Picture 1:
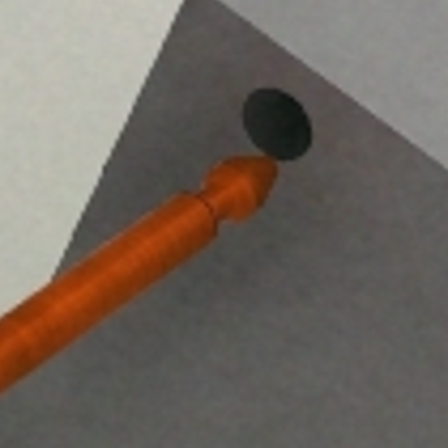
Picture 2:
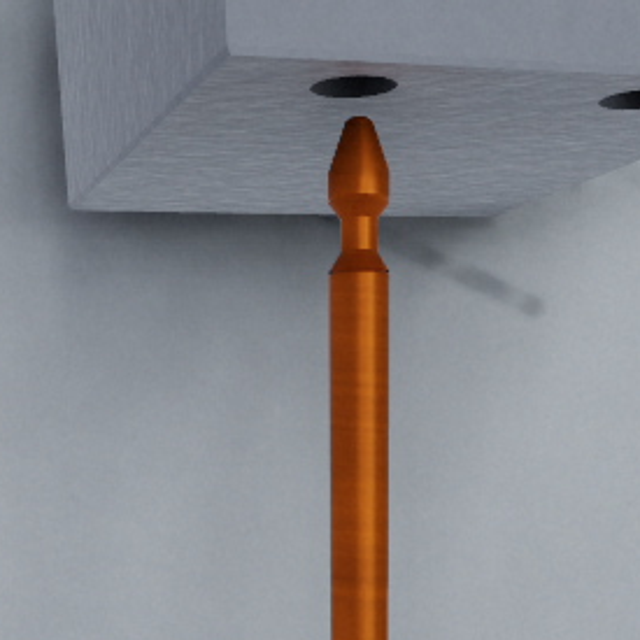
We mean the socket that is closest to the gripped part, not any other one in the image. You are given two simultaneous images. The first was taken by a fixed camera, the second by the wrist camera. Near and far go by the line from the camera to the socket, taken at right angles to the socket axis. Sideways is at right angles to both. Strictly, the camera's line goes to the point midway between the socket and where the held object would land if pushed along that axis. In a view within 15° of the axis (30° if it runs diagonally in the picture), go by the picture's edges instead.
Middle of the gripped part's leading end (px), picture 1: [269, 165]
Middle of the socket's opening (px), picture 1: [277, 124]
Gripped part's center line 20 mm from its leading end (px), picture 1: [133, 261]
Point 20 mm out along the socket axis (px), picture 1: [146, 225]
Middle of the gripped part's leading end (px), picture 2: [358, 118]
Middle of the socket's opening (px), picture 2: [353, 87]
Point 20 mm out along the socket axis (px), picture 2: [360, 359]
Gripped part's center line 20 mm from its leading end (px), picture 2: [359, 381]
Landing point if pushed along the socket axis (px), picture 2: [358, 96]
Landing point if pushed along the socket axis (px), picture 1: [279, 157]
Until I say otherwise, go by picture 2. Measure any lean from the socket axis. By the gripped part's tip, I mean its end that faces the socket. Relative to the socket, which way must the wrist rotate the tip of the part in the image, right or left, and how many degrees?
Left, 2 degrees
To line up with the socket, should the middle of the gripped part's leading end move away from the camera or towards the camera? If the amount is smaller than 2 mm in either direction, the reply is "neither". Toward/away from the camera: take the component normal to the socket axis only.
Towards
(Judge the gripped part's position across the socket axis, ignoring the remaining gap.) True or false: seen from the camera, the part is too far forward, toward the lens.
False
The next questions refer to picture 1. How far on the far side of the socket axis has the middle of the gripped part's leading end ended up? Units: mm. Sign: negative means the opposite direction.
2.2
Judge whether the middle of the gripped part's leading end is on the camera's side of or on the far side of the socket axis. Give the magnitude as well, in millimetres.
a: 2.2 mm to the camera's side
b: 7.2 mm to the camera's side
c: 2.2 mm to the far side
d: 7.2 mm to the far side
c
